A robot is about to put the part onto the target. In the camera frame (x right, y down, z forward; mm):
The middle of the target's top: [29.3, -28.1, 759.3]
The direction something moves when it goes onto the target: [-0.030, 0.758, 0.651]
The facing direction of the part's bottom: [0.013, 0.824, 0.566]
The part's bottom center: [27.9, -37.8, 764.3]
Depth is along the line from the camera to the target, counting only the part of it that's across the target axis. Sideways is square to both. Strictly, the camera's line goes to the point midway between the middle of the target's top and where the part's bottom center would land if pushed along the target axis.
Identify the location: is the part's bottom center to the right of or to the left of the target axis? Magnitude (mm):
left, 2.3 mm
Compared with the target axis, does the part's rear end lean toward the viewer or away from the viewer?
away
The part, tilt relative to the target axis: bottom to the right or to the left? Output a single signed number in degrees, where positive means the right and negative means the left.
2.9
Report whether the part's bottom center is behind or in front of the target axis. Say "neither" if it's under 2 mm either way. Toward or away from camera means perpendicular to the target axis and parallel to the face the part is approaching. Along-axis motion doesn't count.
behind
